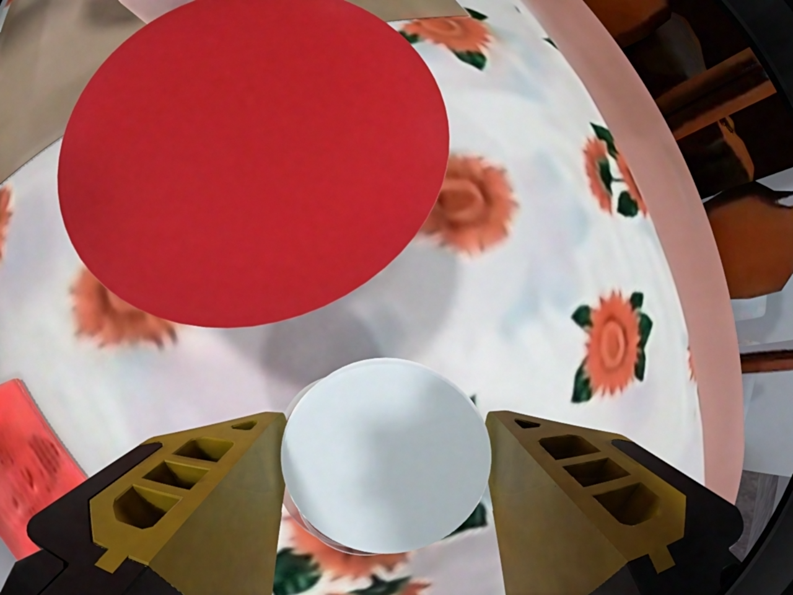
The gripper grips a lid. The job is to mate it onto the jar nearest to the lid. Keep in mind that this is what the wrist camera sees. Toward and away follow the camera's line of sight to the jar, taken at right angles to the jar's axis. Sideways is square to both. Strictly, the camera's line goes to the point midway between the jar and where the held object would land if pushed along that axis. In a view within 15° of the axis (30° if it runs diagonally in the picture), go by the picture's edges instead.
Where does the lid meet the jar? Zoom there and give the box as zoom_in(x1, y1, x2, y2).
zoom_in(160, 225, 530, 595)
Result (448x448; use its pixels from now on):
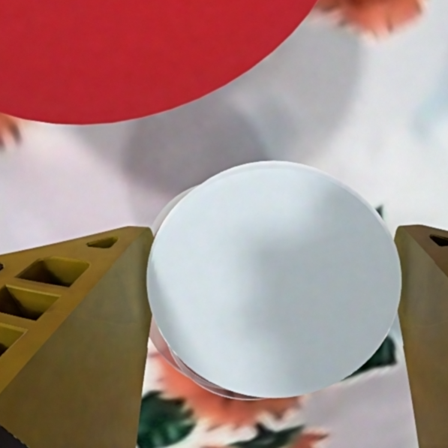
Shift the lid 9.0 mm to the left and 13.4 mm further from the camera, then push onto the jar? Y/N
No. Tilt the lid's back end 12.1° to the right and 9.0° further from the camera, pivoting on its leading end. Then make that move, and push it straight on.
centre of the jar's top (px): (263, 324)
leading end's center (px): (274, 278)
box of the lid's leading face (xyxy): [158, 161, 390, 377]
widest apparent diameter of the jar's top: 190 px
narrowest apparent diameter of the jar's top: 163 px
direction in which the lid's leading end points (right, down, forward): [-0.03, 0.14, 0.99]
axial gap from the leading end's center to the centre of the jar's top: 8.0 mm
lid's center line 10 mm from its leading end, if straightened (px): (286, 292)
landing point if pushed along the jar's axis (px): (265, 268)
